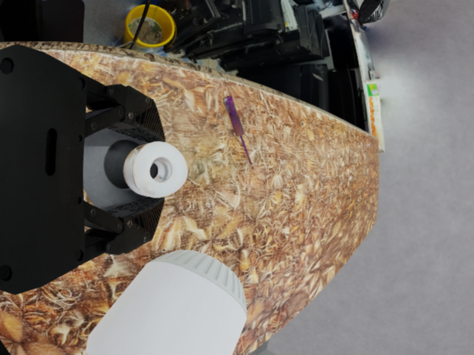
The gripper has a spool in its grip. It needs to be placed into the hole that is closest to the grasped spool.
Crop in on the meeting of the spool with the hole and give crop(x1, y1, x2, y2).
crop(80, 110, 220, 250)
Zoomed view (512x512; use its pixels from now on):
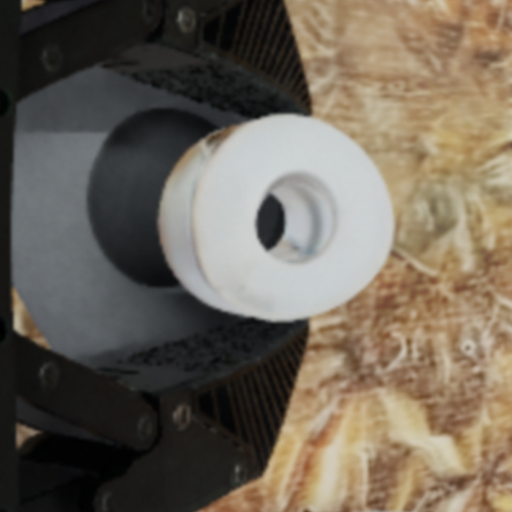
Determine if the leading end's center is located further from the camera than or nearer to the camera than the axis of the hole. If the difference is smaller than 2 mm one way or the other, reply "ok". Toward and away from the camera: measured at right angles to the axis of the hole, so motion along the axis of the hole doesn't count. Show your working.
Leading end at (254, 222), hole at (186, 199)
Gap along the axis ≈ 4.0 mm
Pushed straight in, it lands at (249, 222)
Its miss has a component of 63.0 px further from the camera
Scale that way ≈ 3.42 px/mm
Offset = 63.0 / 3.42 = 18.4 mm
=> Further
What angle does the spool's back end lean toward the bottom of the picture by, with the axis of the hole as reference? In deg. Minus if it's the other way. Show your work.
Leading end at (254, 222)
30 mm back along its center line: (296, 223)
If it were straight, that would be at (296, 223)
The difference has a component of 0.6 px toward the top of the picture
At about 4.21 px/mm, that's 0.6 / 4.21 = 0.1 mm
Its back end leans asin(0.1 / 30) = 0° that way
=> 0
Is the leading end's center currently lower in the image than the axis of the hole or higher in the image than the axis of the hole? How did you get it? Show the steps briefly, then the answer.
Leading end at (254, 222), hole at (186, 199)
Gap along the axis ≈ 4.0 mm
Pushed straight in, it lands at (249, 222)
Its miss has a component of 24.0 px toward the bottom of the picture
Scale that way ≈ 3.71 px/mm
Offset = 24.0 / 3.71 = 6.5 mm
=> Lower
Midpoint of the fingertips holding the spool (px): (297, 219)
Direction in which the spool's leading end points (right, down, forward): [-0.68, -0.03, 0.73]
